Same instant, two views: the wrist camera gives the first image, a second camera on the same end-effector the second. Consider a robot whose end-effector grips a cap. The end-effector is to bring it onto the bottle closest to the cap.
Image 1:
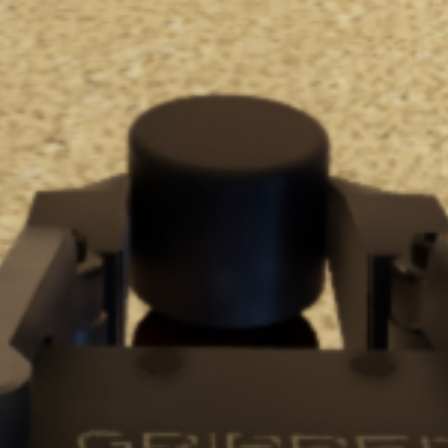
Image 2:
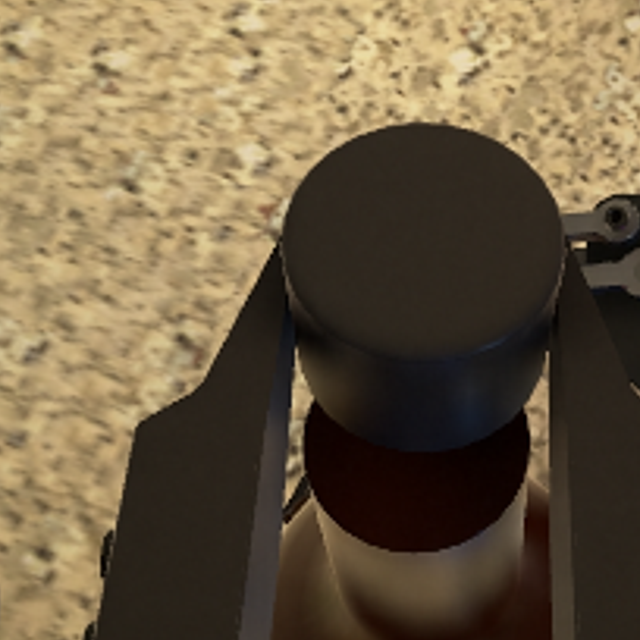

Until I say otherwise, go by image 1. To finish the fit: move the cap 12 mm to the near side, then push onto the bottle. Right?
No. Swing the cap's top 5° to the near side, pivoting on its lower end. Then make that move, and push it straight on.
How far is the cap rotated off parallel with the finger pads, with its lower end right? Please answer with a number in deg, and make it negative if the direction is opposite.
0
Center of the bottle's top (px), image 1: [225, 339]
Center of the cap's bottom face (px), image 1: [225, 274]
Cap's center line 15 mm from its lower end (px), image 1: [227, 184]
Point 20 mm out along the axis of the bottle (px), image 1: [224, 220]
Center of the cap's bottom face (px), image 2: [422, 336]
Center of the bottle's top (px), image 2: [416, 437]
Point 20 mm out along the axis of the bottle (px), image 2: [410, 376]
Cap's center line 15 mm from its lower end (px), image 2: [423, 273]
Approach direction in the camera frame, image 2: [-0.02, 0.43, 0.90]
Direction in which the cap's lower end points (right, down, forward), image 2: [-0.05, 0.50, 0.86]
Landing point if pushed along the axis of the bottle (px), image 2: [423, 346]
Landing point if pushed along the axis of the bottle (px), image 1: [225, 290]
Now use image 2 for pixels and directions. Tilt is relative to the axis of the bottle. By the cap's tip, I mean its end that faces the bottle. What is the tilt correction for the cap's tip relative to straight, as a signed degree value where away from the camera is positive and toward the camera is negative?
+5°
